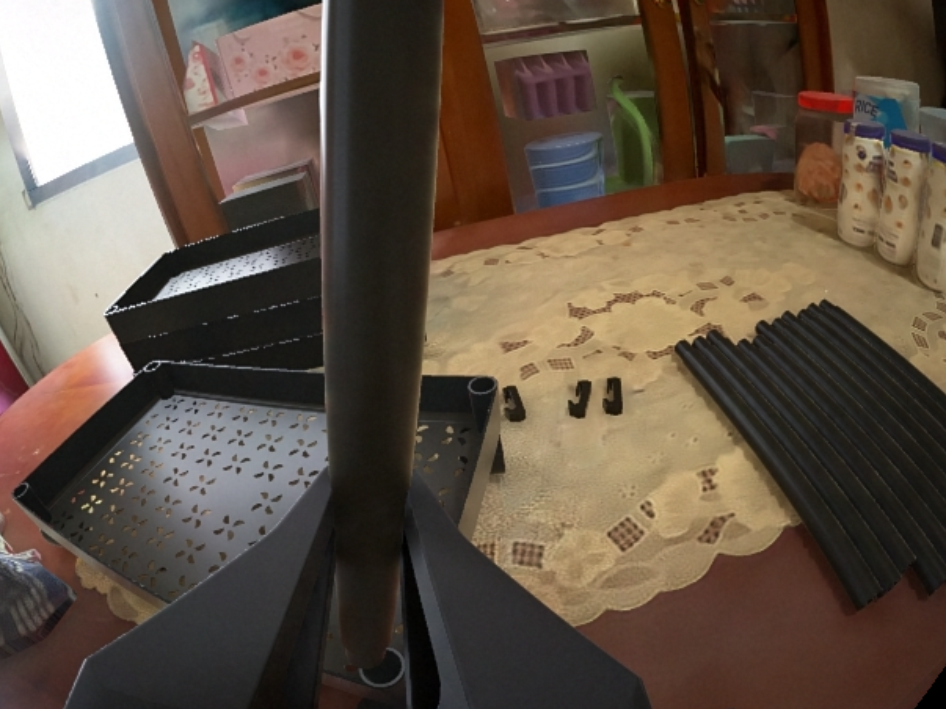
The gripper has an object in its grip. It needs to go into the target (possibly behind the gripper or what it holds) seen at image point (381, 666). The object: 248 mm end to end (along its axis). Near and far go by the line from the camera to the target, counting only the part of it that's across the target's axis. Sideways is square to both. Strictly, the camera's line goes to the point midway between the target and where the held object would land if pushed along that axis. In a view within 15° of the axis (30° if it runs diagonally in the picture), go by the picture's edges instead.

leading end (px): (365, 653)
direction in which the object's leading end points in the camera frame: [-0.03, 0.92, 0.39]

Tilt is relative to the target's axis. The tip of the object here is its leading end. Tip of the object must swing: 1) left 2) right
2

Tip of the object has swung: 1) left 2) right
1

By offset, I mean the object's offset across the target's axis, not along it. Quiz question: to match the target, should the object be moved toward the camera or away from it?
Toward it

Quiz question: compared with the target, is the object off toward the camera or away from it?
Away from it
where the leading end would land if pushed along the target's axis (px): (373, 662)
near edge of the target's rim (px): (392, 679)
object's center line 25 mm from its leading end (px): (366, 625)
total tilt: 15°
